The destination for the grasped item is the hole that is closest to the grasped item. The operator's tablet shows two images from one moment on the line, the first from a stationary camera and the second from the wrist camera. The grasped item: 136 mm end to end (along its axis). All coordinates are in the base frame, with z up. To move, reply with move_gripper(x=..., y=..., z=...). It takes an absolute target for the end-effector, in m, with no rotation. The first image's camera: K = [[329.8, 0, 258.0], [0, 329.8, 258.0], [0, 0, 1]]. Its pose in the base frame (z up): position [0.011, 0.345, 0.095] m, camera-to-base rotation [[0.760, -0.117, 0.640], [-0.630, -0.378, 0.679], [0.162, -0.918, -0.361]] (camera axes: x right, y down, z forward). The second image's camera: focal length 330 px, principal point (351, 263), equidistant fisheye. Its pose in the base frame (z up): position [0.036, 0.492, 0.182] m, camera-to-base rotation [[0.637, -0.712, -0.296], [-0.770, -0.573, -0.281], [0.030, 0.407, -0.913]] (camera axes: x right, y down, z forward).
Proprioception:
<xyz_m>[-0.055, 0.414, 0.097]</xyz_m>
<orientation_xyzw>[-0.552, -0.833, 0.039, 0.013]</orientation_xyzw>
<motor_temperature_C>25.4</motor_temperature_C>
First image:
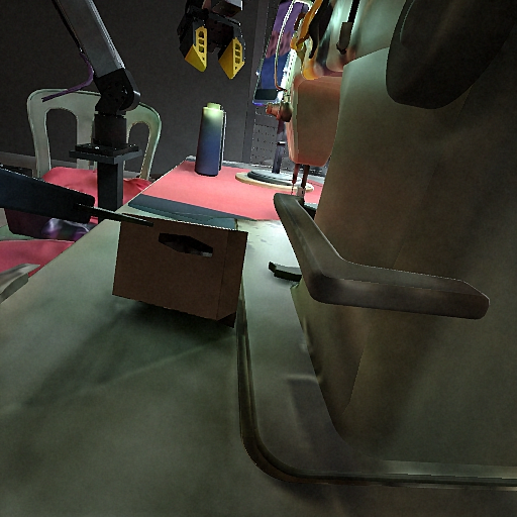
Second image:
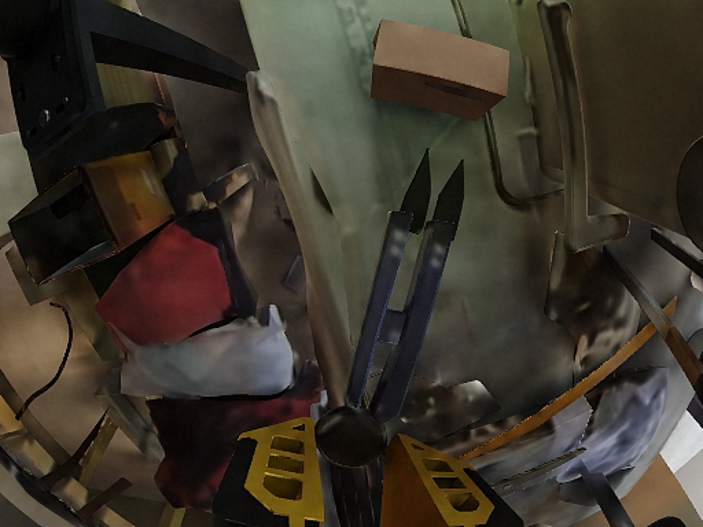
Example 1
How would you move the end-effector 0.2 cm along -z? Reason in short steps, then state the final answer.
Now at [-0.055, 0.414, 0.097]
Move by [0.000, 0.000, -0.002]
x: -0.055 + 0.000 = -0.055
y: 0.414 + 0.000 = 0.414
z: 0.097 - 0.002 = 0.095
So: move_gripper(x=-0.055, y=0.414, z=0.095)
